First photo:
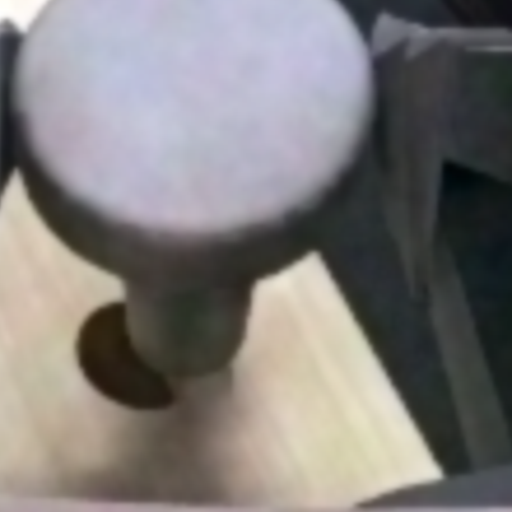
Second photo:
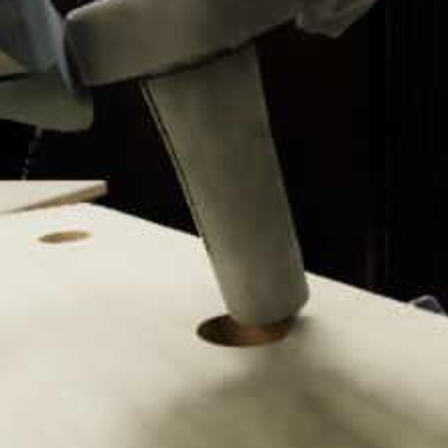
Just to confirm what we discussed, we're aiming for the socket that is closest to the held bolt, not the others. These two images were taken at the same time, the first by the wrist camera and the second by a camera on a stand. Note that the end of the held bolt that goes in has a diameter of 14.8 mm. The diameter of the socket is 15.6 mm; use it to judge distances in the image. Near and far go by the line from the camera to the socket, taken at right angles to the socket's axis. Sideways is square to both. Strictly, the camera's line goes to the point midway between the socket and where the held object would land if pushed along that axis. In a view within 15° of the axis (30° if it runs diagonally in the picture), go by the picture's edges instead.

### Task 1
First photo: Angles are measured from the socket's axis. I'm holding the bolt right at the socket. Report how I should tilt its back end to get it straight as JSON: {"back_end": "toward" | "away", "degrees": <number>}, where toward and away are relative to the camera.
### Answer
{"back_end": "away", "degrees": 13}

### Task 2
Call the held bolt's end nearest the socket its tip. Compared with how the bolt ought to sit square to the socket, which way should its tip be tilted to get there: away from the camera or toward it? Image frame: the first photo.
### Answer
Toward it

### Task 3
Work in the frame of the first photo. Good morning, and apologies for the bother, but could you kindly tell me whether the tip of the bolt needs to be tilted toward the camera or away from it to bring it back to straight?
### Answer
Toward

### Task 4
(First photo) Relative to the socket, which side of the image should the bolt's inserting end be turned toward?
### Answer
Left

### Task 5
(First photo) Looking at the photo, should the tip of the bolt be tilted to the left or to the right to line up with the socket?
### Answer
To the left.

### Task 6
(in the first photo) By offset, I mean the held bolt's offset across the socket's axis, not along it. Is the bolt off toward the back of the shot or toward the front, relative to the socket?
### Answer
Toward the back

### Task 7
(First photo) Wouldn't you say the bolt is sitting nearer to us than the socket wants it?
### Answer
No

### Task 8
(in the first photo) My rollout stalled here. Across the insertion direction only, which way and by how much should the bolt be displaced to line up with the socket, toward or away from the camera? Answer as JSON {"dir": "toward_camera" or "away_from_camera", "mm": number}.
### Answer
{"dir": "toward_camera", "mm": 4.7}

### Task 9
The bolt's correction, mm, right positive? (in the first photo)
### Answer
-3.7 mm

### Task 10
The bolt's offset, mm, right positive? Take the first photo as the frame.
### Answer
3.7 mm

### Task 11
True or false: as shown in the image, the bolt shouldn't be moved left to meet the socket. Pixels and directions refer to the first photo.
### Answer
False
